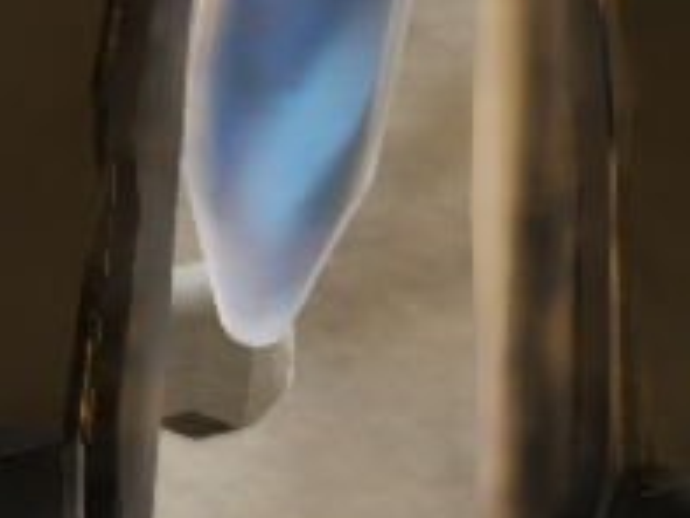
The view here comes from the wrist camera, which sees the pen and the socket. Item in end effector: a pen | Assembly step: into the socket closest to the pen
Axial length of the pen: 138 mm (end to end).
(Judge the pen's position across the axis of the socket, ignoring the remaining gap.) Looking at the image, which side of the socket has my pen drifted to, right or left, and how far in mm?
Right, 2.9 mm
